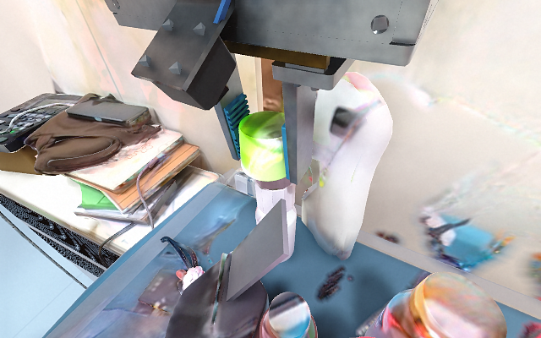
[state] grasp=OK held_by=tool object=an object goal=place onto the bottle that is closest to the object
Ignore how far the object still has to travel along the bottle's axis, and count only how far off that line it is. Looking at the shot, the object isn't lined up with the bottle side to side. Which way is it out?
Left
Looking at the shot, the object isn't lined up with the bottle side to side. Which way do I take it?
Right
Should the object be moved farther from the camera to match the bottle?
Yes
